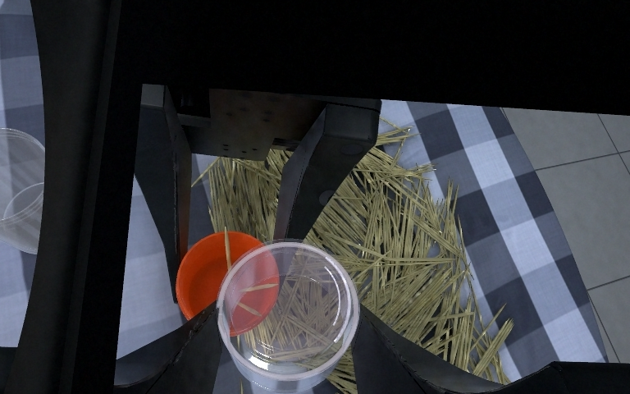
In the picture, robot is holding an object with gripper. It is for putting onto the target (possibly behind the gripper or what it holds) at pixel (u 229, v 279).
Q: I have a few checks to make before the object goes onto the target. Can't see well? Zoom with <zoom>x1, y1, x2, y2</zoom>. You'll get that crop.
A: <zoom>100, 4, 490, 394</zoom>
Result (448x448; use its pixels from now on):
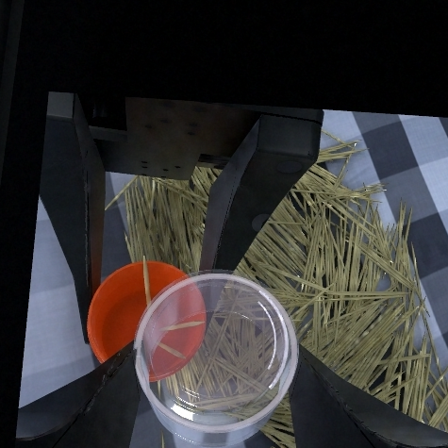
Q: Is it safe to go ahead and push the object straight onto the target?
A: Not yet. Tilt the object's top 8 degrees right and 14 degrees toward the bottom of the picture, pivoting on its leading end. Move the object 24.1 mm left and 20.9 mm toward the top of the picture. Then guide it straight on.
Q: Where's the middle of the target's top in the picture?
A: (148, 316)
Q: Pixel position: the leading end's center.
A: (215, 372)
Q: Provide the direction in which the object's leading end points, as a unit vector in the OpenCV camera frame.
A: [-0.07, 0.57, 0.82]
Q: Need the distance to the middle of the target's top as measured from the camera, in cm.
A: 18.7 cm
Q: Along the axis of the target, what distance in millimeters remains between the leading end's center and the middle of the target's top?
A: Unclear from nearly end-on: probably 8 to 27 mm. A side view would settle it.
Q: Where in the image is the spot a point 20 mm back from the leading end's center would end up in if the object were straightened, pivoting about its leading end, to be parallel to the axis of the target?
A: (225, 369)
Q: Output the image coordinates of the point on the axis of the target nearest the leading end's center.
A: (149, 310)
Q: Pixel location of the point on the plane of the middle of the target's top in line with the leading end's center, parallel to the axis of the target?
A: (209, 374)
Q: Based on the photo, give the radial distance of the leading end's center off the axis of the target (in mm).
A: 31.9
